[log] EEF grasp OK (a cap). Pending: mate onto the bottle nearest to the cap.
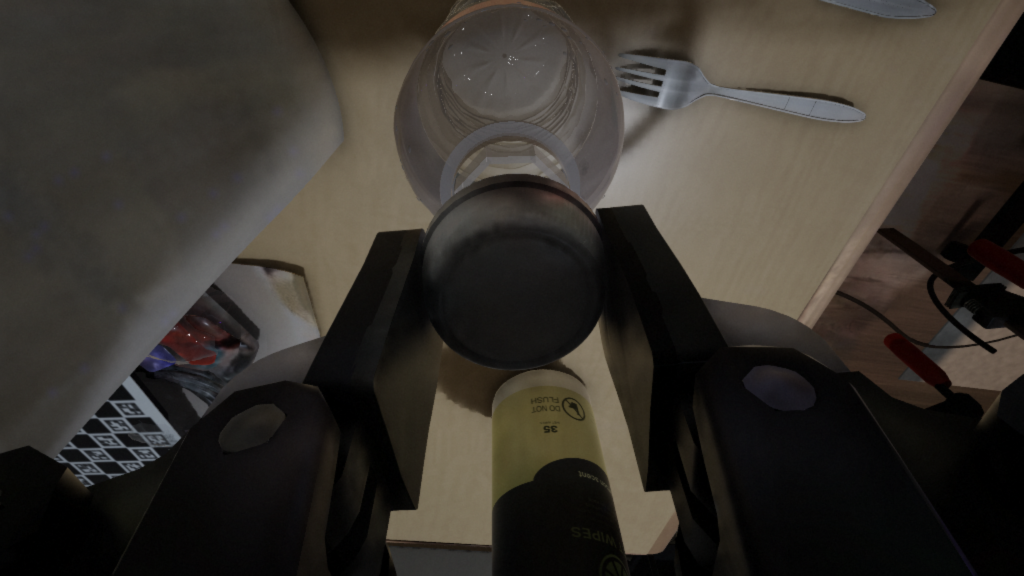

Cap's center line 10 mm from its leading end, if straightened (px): [515, 300]
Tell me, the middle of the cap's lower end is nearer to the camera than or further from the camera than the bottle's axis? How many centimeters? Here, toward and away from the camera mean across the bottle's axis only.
0.23 cm nearer
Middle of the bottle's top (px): [512, 211]
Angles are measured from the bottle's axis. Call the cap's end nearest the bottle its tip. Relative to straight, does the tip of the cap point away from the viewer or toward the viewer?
away
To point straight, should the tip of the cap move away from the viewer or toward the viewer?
toward
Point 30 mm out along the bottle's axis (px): [517, 296]
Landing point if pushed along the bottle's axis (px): [509, 200]
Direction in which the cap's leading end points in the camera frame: [-0.04, -0.54, 0.84]
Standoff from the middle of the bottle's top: 2.44 cm
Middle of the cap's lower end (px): [513, 264]
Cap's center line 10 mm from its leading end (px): [516, 299]
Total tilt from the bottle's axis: 2°
